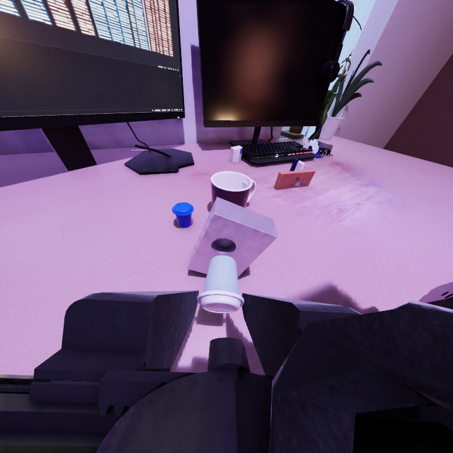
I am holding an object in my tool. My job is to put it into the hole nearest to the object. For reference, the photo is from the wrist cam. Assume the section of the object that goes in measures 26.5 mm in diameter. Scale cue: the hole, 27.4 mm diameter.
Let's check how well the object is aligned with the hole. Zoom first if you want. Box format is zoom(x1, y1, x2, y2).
zoom(140, 210, 260, 330)
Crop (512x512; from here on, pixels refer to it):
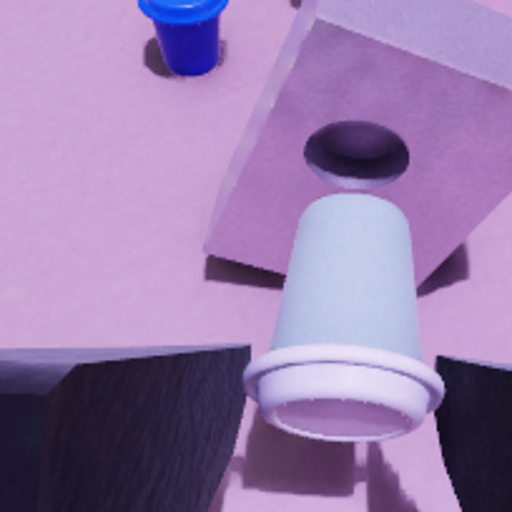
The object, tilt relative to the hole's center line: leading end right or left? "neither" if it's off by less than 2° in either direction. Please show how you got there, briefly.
Leading end at (354, 219)
30 mm back along its center line: (345, 355)
If it were straight, that would be at (344, 351)
The difference has a component of 1.6 px right
At about 5.12 px/mm, that's 1.6 / 5.12 = 0.3 mm
Its rear end leans asin(0.3 / 30) = 1° that way, so its leading end points left
Final answer: neither
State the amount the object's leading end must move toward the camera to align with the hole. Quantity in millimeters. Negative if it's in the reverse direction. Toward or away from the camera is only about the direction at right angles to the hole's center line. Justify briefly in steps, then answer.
Leading end at (354, 219), hole at (356, 156)
Gap along the axis ≈ 22.2 mm
Pushed straight in, it lands at (360, 145)
Its miss has a component of 11.4 px toward the camera
Scale that way ≈ 2.55 px/mm
Offset = 11.4 / 2.55 = 4.5 mm
Final answer: -4.5
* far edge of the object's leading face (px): (352, 246)
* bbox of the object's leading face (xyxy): [301, 190, 408, 246]
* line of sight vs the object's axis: 60°
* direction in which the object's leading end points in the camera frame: [0.05, -0.72, 0.69]
